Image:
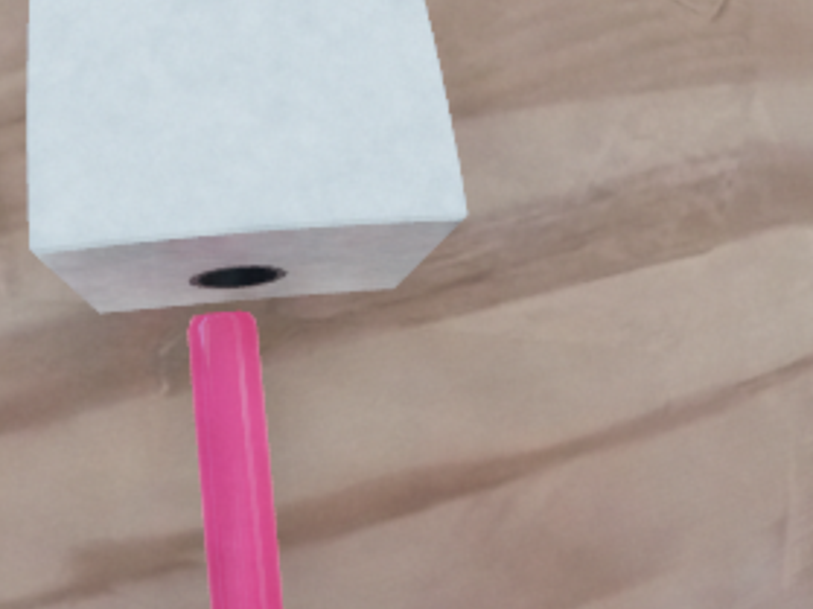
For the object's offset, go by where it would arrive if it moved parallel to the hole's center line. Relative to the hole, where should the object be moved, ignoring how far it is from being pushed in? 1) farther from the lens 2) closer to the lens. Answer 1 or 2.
1

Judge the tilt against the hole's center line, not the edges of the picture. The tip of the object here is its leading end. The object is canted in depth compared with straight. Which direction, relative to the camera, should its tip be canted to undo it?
Away from the camera

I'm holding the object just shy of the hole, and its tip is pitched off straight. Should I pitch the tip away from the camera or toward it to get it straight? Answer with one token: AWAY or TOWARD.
AWAY

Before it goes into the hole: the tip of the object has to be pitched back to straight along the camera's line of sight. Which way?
Away from the lens

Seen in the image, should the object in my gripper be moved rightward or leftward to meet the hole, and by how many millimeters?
Rightward, 2.8 mm

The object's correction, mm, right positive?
2.8 mm
